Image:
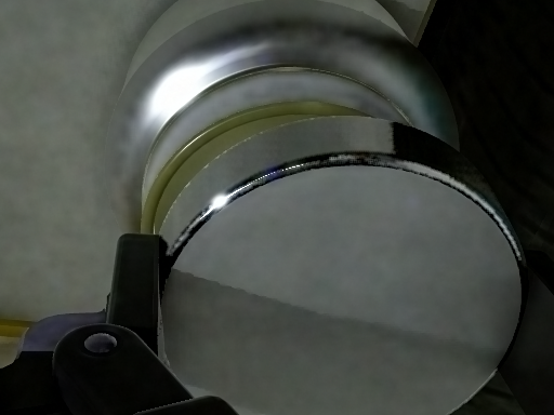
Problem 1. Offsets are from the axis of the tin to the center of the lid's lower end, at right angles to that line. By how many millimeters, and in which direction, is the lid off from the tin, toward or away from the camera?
4.4 mm toward the camera
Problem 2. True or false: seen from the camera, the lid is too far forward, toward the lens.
True
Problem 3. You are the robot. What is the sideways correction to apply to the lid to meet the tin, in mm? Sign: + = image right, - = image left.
-5.7 mm
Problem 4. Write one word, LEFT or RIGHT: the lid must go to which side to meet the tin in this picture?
LEFT
